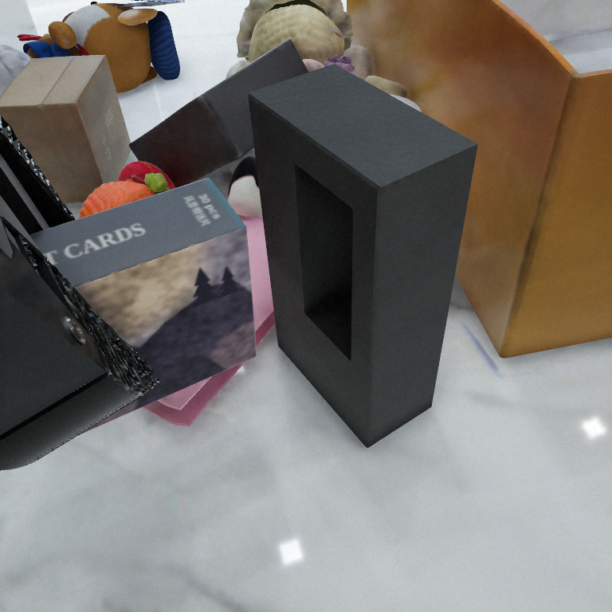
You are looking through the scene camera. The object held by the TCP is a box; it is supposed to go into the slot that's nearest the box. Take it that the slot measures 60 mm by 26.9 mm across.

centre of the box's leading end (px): (236, 274)
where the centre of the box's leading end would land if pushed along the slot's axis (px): (300, 244)
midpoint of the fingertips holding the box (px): (92, 338)
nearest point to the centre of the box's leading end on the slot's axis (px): (259, 301)
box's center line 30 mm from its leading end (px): (139, 311)
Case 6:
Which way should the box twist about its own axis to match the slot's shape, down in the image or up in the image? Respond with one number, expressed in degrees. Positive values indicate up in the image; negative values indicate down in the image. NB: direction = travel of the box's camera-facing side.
5.4
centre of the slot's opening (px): (324, 269)
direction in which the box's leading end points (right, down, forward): [0.87, -0.37, 0.34]
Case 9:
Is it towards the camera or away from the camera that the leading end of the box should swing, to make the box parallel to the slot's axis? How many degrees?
away, 2.0°
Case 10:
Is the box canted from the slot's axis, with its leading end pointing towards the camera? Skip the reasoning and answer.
yes
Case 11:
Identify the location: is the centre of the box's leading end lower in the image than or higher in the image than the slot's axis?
higher
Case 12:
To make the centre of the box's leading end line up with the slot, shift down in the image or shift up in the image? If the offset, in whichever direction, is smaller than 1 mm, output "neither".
down
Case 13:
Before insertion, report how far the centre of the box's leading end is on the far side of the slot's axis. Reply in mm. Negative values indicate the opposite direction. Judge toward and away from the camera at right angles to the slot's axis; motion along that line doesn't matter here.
8
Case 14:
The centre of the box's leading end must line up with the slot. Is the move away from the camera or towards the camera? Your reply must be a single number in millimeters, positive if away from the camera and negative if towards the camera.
-8
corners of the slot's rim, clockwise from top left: (294, 163), (352, 208), (351, 361), (304, 313)
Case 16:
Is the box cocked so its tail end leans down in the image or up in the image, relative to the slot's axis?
up
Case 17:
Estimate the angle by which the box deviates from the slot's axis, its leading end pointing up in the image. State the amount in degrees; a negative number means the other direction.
-3.6
